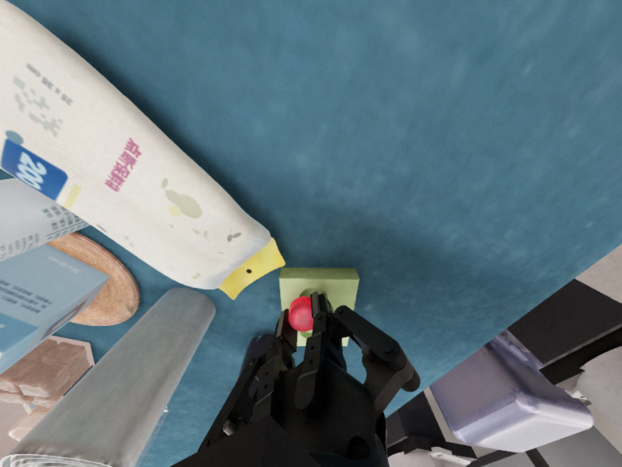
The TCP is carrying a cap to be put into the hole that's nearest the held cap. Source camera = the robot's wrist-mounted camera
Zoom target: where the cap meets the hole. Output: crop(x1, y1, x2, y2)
crop(250, 240, 350, 340)
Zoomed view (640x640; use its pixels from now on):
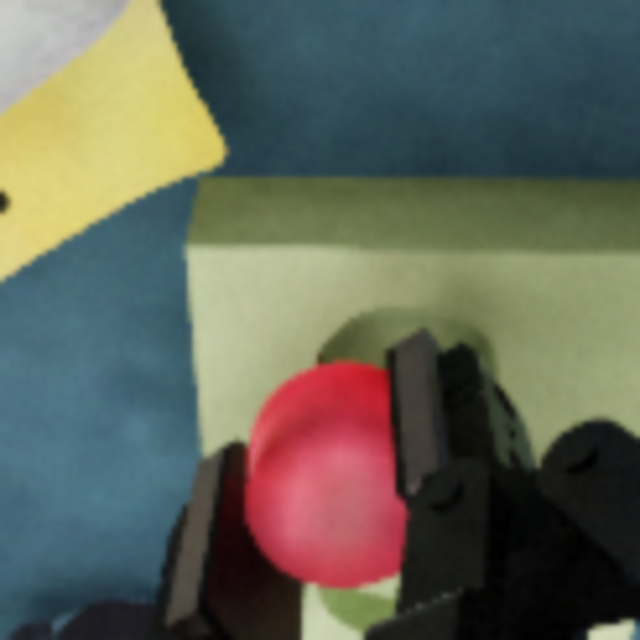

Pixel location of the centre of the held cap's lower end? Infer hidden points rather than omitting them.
(344, 445)

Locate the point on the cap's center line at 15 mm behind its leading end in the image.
(344, 510)

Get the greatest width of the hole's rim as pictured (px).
184 px

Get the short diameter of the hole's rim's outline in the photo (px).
132 px

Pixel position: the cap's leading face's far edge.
(345, 525)

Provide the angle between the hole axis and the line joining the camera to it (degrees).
47°

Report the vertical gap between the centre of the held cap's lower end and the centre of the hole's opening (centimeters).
1.76 cm

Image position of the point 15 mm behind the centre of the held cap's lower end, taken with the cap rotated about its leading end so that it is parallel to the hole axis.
(342, 528)

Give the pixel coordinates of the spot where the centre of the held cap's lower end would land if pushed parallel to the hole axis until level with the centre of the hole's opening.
(347, 361)

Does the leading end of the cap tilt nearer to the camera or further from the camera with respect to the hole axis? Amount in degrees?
Further, 13°

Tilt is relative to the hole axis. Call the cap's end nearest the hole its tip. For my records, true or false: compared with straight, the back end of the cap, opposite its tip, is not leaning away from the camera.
True

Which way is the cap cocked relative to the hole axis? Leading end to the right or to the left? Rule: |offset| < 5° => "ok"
ok

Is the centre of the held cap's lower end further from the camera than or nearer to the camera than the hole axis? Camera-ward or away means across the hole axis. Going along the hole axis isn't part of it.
Nearer

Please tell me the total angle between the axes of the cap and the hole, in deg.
14°
